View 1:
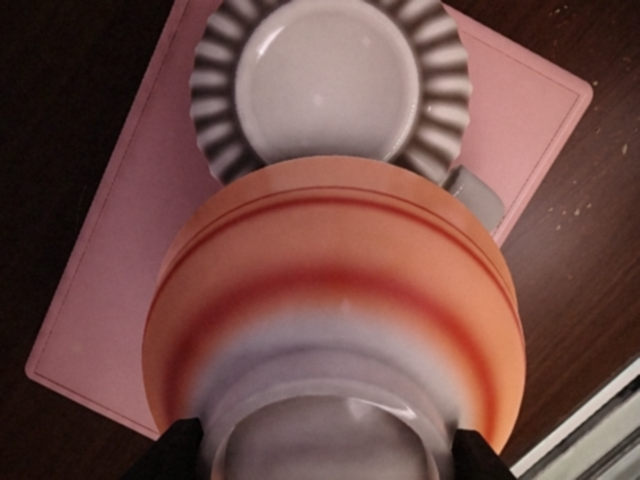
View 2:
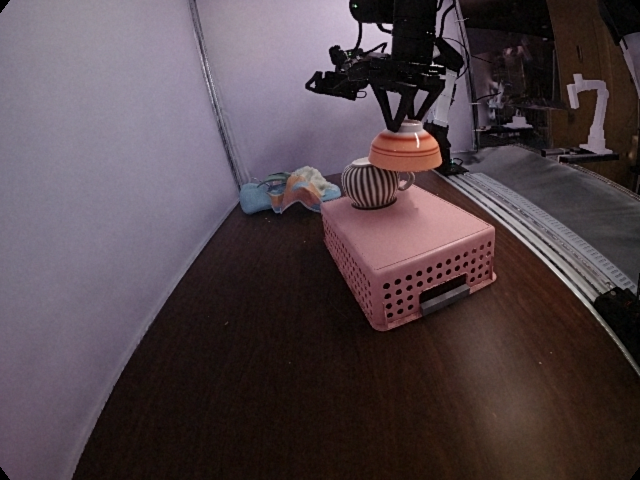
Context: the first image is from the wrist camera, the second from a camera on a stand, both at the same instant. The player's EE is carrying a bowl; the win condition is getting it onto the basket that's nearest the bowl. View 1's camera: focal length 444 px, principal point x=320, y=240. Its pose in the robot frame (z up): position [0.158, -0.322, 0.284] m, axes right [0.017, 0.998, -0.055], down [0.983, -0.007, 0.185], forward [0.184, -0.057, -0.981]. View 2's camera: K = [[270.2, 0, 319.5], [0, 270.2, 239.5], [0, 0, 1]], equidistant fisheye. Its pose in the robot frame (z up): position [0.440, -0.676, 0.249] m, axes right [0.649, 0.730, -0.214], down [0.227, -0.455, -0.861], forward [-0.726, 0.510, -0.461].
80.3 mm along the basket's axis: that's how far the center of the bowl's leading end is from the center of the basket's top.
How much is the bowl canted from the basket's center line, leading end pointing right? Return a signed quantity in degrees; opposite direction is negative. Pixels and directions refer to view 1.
-0.2
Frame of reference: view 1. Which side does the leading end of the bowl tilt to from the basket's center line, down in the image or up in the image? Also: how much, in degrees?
7.9° up
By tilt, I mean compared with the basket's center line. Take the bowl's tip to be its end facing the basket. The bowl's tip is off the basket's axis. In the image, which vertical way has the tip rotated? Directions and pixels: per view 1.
Up
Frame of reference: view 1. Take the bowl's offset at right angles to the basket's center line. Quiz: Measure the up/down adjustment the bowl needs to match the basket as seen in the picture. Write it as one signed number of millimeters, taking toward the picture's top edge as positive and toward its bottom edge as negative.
+12.5 mm
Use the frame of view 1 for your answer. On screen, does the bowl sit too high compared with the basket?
No
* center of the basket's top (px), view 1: x=281, y=246
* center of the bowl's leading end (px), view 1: x=331, y=335
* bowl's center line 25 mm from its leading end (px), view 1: x=329, y=383
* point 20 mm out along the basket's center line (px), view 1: x=275, y=255
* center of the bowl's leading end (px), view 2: x=405, y=159
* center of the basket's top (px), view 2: x=394, y=211
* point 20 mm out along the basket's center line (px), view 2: x=393, y=200
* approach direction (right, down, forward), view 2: [0.21, 0.86, 0.46]
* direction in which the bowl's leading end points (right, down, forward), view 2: [0.12, 0.82, 0.56]
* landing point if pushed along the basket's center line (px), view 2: x=409, y=206
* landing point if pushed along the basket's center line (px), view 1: x=336, y=271
